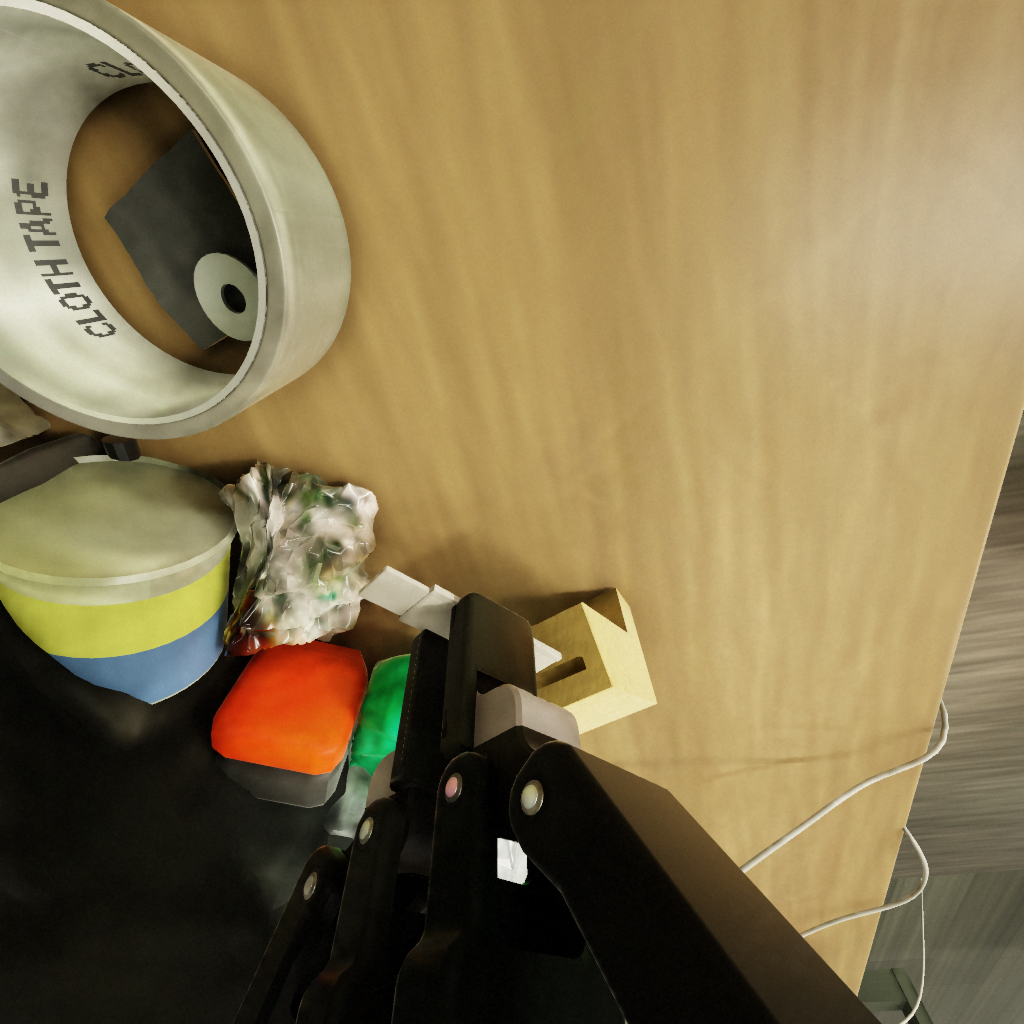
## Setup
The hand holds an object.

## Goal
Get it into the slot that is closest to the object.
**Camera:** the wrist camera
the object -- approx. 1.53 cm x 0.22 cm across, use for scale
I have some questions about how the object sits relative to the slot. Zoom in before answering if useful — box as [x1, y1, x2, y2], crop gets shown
[360, 510, 670, 820]
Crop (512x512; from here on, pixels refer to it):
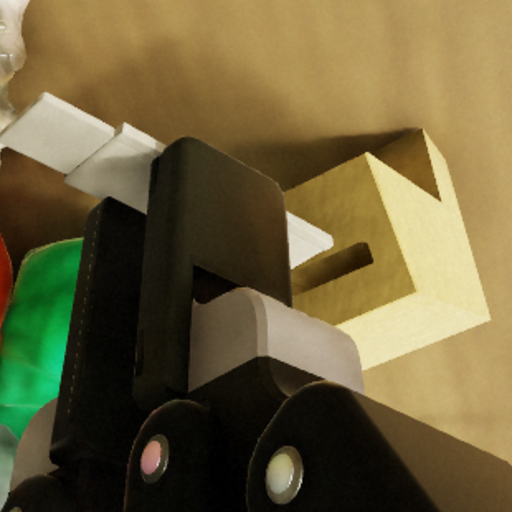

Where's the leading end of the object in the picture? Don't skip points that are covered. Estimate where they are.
(300, 259)

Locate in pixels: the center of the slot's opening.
(327, 269)

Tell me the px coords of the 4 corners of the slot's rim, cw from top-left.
(282, 276), (366, 239), (374, 262), (289, 299)

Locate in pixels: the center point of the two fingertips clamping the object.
(190, 199)

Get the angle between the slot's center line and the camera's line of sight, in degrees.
26.1°

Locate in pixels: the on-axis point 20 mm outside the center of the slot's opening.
(273, 250)

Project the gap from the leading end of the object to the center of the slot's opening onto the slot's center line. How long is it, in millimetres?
7.5 mm

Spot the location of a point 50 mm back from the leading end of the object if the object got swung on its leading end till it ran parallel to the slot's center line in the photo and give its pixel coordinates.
(119, 195)

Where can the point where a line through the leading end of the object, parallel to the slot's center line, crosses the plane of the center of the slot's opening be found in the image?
(319, 266)

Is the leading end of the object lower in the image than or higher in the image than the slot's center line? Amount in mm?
higher, 0.1 mm

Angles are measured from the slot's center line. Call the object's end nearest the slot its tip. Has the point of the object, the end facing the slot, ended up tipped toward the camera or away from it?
Toward the camera

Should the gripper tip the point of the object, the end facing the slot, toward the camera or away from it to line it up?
Away from it

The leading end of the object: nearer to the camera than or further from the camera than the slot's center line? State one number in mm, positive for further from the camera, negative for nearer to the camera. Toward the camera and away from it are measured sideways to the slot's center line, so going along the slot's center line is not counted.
1.6

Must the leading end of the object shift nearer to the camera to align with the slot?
yes

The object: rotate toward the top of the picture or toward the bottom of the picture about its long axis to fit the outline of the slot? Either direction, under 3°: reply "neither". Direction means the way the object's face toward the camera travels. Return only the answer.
neither

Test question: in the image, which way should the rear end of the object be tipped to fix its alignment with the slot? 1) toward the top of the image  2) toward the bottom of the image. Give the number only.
2

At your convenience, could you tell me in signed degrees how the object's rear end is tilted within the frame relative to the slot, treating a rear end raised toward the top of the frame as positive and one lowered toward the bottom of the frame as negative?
+5.7°

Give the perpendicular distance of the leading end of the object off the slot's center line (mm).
1.6 mm
